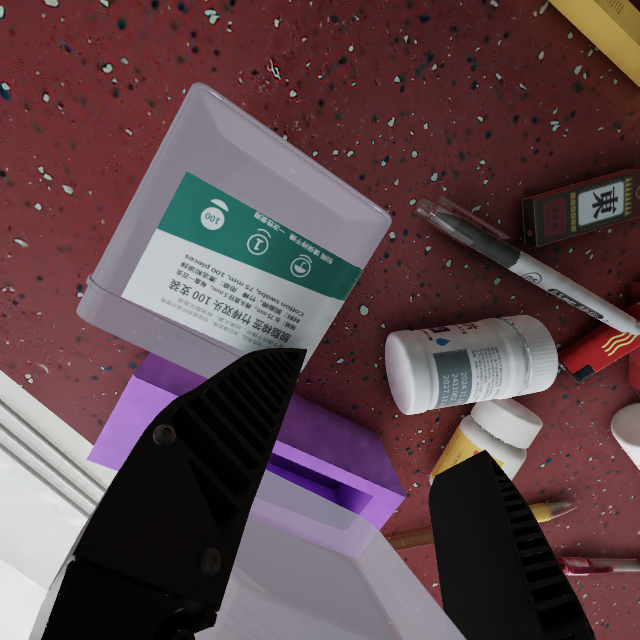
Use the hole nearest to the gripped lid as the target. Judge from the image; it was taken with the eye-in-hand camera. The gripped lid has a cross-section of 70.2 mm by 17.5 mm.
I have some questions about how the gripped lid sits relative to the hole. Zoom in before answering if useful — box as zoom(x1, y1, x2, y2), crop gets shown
zoom(140, 250, 530, 640)
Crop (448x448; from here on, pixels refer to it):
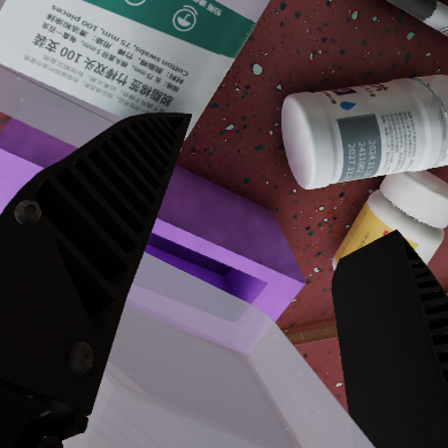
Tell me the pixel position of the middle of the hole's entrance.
[171, 270]
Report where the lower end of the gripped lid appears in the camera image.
[171, 295]
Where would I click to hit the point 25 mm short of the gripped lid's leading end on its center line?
[188, 337]
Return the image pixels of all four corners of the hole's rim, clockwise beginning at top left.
[95, 208], [268, 282], [236, 324], [64, 257]
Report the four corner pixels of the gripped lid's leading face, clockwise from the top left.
[101, 230], [258, 307], [235, 354], [72, 280]
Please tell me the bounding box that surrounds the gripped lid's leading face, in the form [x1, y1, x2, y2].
[72, 230, 258, 354]
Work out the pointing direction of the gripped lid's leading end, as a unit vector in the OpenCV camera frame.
[-0.27, 0.02, 0.96]
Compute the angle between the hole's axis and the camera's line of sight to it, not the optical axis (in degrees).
43
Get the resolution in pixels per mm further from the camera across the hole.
2.1
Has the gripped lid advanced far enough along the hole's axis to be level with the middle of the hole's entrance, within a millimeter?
No
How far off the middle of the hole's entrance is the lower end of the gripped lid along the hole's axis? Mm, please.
17.4 mm
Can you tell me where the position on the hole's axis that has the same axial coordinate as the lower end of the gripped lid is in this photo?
[174, 308]
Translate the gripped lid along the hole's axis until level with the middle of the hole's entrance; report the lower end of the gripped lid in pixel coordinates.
[168, 258]
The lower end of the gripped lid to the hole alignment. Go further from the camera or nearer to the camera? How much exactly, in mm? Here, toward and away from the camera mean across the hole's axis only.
5.9 mm further
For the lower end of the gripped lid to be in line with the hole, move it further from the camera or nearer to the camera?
Further
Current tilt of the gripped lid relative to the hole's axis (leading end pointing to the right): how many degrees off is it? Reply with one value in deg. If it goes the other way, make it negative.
-9
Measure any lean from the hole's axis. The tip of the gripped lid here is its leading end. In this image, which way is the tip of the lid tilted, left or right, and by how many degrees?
Left, 9 degrees
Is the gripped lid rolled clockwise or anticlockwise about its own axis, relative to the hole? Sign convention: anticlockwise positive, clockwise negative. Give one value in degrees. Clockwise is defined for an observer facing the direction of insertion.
-2
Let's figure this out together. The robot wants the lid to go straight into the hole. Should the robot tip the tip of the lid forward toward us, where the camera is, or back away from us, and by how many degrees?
Forward toward us, 19 degrees.
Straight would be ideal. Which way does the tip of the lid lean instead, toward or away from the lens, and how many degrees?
Away from the lens, 19°
